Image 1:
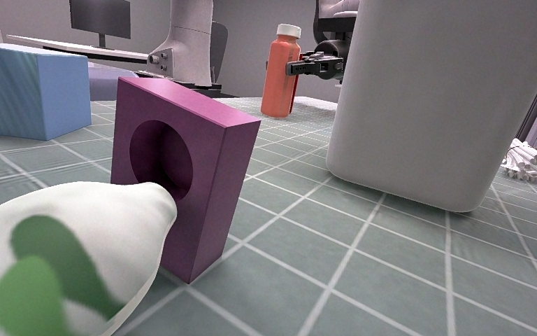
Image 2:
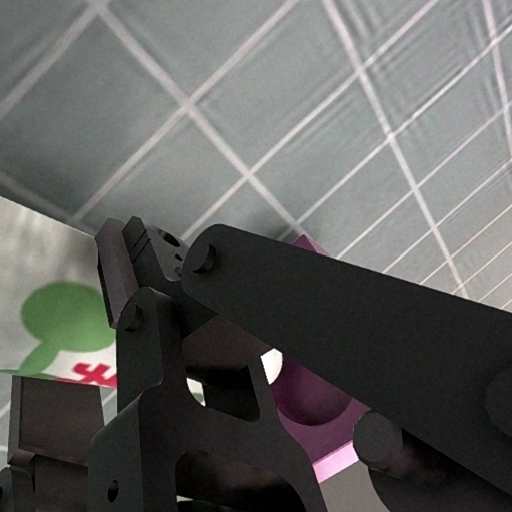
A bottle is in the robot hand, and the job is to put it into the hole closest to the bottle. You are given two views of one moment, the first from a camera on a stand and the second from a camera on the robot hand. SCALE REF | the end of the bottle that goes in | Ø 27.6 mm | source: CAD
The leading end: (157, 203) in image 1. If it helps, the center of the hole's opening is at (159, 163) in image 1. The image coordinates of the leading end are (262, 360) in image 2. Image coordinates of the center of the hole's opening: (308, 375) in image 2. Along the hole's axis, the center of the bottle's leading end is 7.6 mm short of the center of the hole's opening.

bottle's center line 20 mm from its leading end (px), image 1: (108, 237)
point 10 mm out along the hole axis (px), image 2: (294, 369)
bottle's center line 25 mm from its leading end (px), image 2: (212, 346)
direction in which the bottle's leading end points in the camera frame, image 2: [0.74, 0.33, 0.58]
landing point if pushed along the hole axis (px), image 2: (273, 364)
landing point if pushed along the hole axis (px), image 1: (174, 196)
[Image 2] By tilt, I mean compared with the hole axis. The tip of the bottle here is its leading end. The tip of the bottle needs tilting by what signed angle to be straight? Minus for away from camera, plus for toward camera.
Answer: -8°
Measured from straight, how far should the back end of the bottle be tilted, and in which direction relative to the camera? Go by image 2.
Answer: 8°, toward the camera
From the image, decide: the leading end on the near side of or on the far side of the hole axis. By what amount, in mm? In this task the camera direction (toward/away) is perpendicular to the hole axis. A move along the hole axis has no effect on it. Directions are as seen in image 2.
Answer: 13.3 mm to the far side
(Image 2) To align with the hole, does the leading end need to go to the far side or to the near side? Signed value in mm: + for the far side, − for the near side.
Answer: -13.3
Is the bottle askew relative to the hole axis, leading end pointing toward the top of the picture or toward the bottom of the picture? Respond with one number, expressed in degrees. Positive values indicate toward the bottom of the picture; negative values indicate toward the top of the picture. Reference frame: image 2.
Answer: -3
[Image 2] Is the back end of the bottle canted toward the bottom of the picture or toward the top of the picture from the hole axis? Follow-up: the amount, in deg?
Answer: 3 degrees down
